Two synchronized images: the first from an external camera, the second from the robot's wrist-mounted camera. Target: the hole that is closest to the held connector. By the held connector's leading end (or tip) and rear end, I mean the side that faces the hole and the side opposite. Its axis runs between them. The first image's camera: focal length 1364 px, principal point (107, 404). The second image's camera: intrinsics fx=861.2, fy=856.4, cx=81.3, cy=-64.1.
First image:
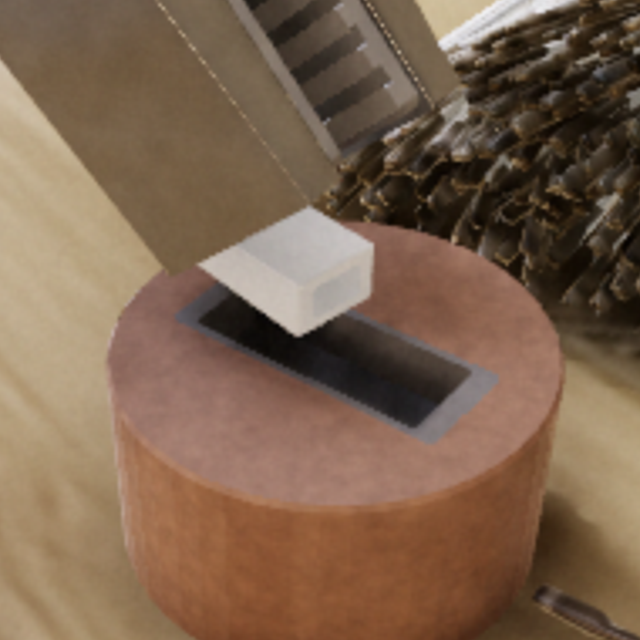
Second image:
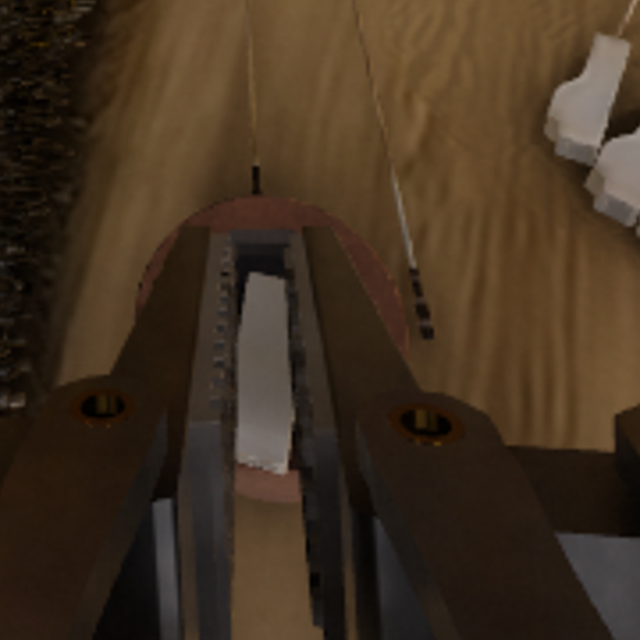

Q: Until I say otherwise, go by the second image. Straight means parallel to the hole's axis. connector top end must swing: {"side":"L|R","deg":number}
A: {"side":"L","deg":2}

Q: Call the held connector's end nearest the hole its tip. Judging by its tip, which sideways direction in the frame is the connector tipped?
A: Left

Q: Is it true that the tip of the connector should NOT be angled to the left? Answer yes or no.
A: yes

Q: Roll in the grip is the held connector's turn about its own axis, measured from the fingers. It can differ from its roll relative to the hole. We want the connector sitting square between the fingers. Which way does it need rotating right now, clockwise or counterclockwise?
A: It needs rotating counterclockwise, by 12°.

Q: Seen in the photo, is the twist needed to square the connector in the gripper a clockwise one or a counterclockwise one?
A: It's a counterclockwise twist.

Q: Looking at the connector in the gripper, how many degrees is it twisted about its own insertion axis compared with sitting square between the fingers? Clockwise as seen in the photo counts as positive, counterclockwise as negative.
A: 12°

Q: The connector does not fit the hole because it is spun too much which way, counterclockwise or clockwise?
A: clockwise

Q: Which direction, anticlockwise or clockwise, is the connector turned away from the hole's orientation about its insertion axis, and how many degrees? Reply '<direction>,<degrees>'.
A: clockwise,12

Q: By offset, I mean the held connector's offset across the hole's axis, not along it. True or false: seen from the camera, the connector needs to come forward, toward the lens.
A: False

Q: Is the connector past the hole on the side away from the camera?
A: No
